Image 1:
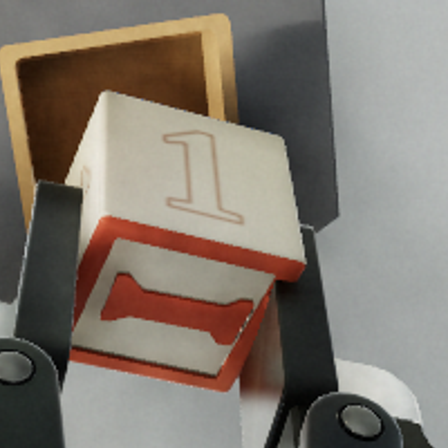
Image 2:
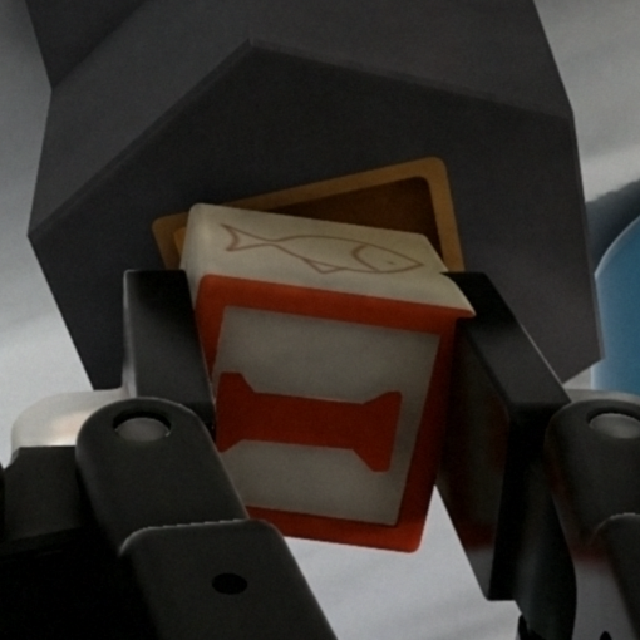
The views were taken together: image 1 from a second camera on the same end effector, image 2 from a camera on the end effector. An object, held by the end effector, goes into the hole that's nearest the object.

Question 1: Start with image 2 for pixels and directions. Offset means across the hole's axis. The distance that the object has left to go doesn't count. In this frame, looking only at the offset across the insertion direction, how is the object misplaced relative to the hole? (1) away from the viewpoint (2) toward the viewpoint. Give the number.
2

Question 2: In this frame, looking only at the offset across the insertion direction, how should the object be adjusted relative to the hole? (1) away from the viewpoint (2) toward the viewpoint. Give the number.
1

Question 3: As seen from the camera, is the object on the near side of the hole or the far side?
near

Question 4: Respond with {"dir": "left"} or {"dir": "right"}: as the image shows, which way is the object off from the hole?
{"dir": "left"}

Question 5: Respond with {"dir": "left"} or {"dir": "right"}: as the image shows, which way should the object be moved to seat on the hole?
{"dir": "right"}

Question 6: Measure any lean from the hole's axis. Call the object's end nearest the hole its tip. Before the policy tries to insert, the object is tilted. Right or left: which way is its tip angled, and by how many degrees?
Left, 4.6 degrees

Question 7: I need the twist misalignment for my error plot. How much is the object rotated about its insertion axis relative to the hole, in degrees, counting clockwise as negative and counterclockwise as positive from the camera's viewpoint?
-24.6°

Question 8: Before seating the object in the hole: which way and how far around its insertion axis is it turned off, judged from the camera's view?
clockwise 24.6°

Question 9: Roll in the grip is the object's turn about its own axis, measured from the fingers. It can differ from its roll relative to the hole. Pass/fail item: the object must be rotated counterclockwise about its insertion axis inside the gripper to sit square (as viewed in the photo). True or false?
True

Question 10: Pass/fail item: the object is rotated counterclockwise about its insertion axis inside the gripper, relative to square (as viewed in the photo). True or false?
False

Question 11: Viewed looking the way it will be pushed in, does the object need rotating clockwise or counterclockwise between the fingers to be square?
counterclockwise

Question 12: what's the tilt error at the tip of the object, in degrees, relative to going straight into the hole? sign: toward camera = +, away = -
-20.5°

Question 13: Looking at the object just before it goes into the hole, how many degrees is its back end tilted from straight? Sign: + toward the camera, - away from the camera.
+20.5°
